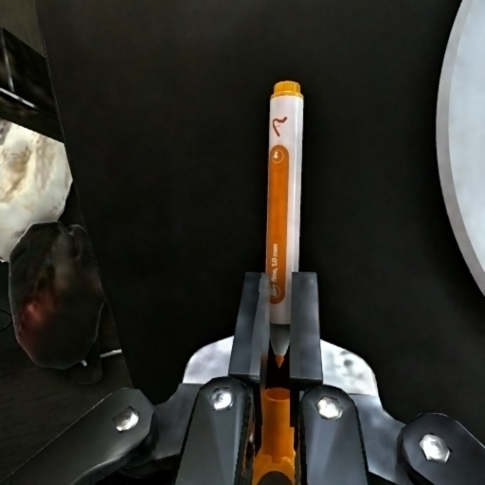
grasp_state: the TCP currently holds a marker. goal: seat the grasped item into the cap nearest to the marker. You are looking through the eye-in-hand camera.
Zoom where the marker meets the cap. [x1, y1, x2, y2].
[200, 250, 380, 430]
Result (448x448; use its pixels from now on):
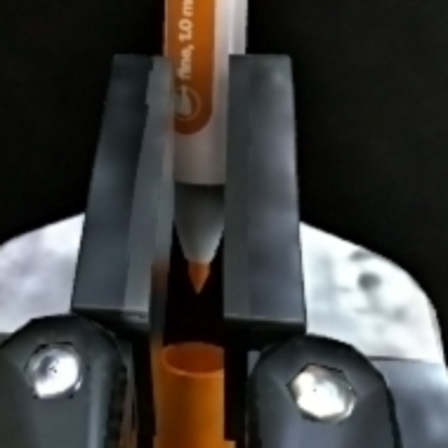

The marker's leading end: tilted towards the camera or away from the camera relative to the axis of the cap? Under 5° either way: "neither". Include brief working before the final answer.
If it were straight, the marker would be seen about 70° from end-on
It's seen about 69° from end-on
Its tail end leans 70 - 69 = 1° towards the camera, so its leading end points away from the camera
Answer: neither

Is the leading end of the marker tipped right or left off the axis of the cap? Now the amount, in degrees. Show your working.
Leading end at (197, 295)
30 mm back along its center line: (203, 67)
If it were straight, that would be at (202, 67)
The difference has a component of 1.0 px right
At about 7.75 px/mm, that's 1.0 / 7.75 = 0.1 mm
Its tail end leans asin(0.1 / 30) = 0° that way
Answer: 0°

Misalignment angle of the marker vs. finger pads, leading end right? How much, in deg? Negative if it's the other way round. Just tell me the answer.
0

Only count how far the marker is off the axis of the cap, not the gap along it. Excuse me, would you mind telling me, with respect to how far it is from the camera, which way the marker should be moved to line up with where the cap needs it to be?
Nearer the camera

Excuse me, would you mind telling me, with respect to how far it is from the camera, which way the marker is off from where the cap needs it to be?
Too far from the camera

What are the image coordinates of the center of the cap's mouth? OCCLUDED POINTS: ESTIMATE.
(196, 358)

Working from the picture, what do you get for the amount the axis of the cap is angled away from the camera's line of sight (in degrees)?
66°

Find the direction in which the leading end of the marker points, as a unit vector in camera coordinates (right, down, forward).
[-0.02, 1.00, 0.04]

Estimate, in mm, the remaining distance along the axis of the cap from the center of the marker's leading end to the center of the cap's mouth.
7.3 mm

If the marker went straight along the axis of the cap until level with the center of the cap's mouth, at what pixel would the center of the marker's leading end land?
(196, 351)
